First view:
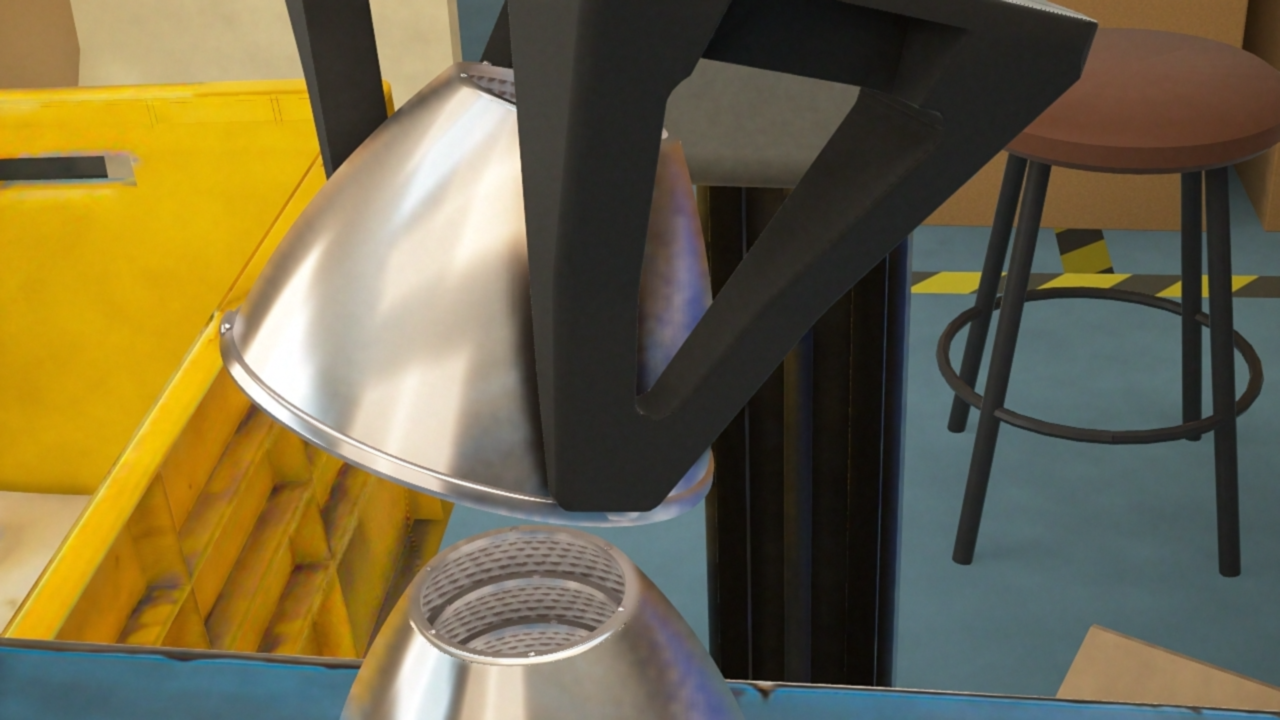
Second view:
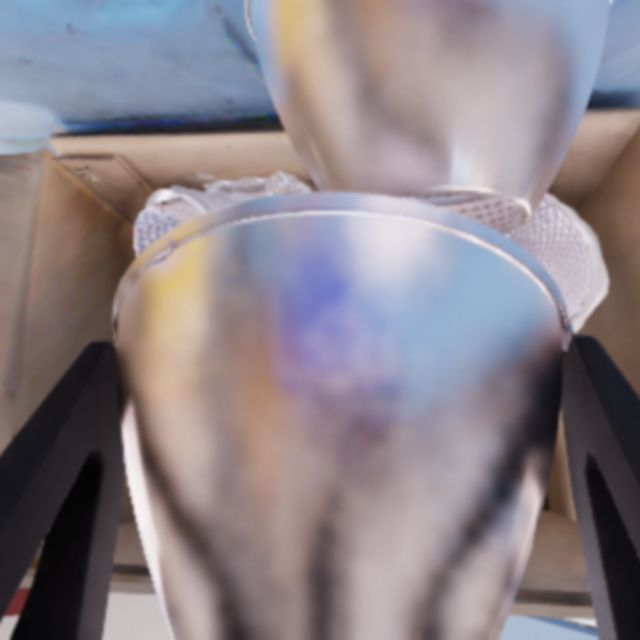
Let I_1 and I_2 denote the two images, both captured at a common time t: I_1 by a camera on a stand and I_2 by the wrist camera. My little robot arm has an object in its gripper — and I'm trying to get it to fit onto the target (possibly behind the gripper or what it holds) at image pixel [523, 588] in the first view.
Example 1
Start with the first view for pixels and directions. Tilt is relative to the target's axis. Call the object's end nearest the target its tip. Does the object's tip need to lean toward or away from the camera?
It needs to lean away from the camera.
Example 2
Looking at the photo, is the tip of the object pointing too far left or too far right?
It's pointing too far left.
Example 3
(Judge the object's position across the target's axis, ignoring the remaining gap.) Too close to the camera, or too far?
Too far.
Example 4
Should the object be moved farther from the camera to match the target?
No
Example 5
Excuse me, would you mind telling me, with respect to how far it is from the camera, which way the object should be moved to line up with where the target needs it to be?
Nearer the camera
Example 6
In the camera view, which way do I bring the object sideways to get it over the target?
To the right
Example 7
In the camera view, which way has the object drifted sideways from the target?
To the left
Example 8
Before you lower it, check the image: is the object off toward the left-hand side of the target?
Yes
